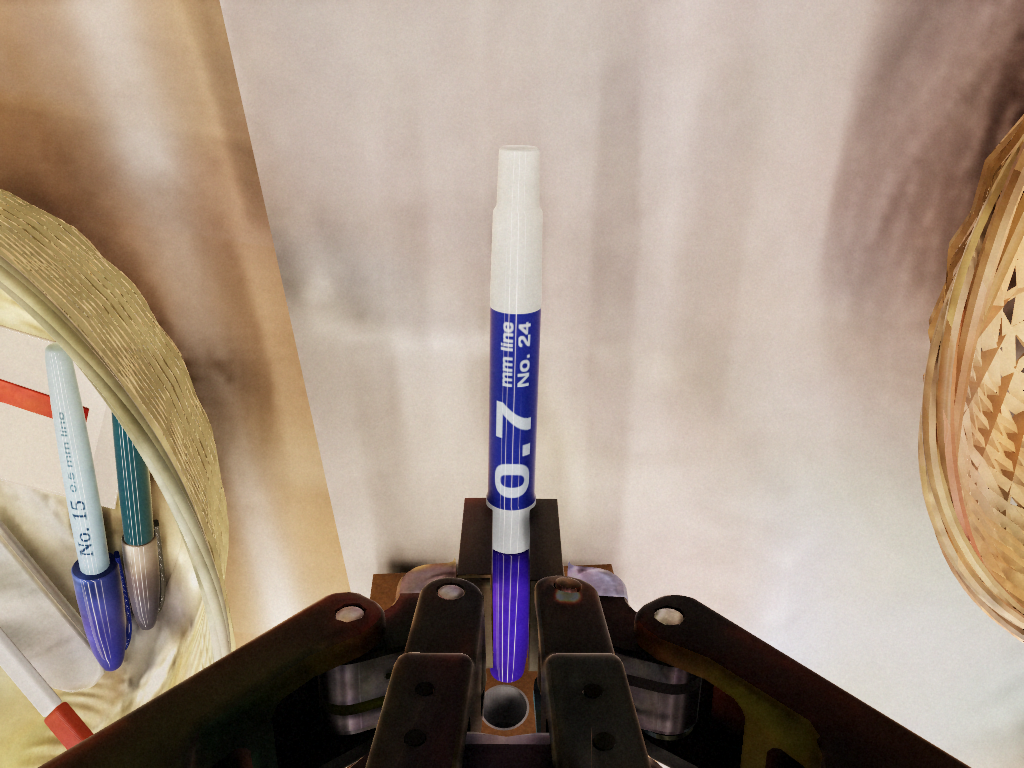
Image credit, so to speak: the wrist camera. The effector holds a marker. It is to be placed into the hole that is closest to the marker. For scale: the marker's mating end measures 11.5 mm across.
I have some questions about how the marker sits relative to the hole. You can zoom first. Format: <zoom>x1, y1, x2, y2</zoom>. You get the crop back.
<zoom>410, 548, 630, 768</zoom>
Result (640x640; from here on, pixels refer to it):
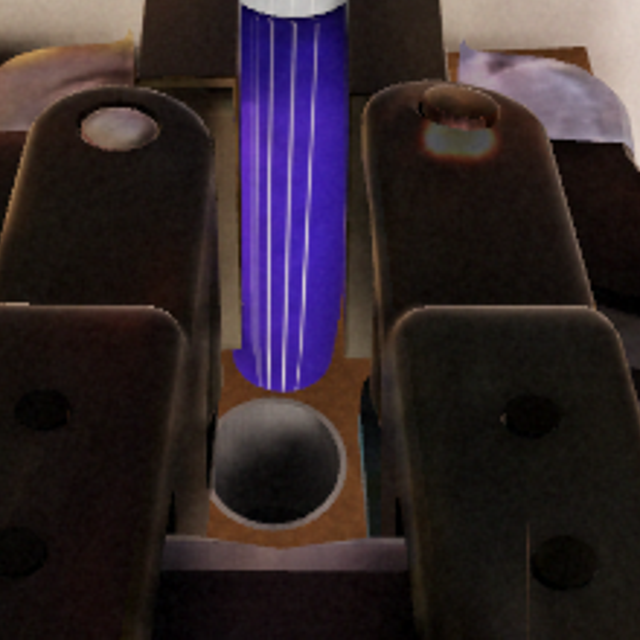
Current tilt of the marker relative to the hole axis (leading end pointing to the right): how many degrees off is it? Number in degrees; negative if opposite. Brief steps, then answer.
Leading end at [282, 351]
30 mm back along its center line: [288, 100]
If it were straight, that would be at [285, 124]
The difference has a component of 3.1 px to the right
At about 11.47 px/mm, that's 3.1 / 11.47 = 0.3 mm
Its rear end leans asin(0.3 / 30) = 1° that way, so its leading end points to the left
So: -1
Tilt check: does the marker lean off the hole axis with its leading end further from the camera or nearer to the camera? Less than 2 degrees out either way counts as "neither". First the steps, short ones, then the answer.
If it were straight, the marker would be seen about 37° from end-on
It's seen about 43° from end-on
Its rear end leans 43 - 37 = 6° further from the camera, so its leading end points nearer to the camera
So: Nearer
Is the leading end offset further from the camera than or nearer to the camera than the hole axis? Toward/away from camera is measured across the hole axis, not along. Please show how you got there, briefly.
Leading end at [282, 351], hole at [273, 461]
Gap along the axis ≈ 15.5 mm
Pushed straight in, it lands at [281, 454]
Its miss has a component of 7.6 px further from the camera
Scale that way ≈ 9.24 px/mm
Offset = 7.6 / 9.24 = 0.8 mm
So: Further
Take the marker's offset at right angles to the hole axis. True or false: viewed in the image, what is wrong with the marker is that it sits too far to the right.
True
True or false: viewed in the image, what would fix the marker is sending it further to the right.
False
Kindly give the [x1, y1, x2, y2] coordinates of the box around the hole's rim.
[206, 403, 339, 523]
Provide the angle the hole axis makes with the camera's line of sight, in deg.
35
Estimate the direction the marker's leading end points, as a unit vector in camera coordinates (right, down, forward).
[-0.02, 0.91, 0.42]
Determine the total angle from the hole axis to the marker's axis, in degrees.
6
